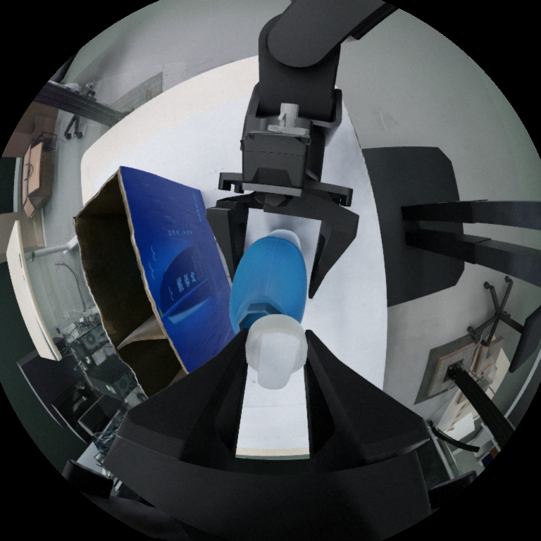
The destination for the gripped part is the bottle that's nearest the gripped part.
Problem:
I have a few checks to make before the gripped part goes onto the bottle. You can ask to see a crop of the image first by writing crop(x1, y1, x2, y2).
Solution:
crop(200, 270, 320, 390)
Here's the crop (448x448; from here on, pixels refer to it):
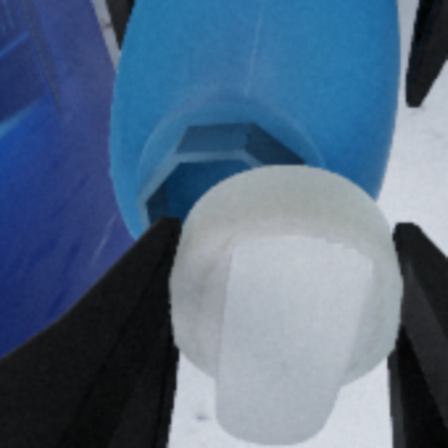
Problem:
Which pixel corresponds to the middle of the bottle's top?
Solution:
(221, 226)
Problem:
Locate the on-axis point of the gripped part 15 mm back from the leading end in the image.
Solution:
(285, 322)
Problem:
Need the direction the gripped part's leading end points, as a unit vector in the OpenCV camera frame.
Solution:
[0.03, -0.30, 0.95]
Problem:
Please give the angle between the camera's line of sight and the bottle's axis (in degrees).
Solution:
32.0
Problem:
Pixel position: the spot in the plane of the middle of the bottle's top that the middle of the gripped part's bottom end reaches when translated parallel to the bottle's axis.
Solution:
(287, 247)
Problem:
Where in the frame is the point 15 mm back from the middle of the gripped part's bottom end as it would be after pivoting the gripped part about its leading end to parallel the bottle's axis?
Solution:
(276, 315)
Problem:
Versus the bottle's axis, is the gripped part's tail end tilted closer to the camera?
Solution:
No
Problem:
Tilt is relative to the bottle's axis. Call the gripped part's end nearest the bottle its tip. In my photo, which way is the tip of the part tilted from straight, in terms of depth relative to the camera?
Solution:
Toward the camera
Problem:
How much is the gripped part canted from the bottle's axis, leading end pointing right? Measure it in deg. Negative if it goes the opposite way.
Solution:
-5.3
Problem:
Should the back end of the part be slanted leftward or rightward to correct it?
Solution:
It should be slanted leftward.
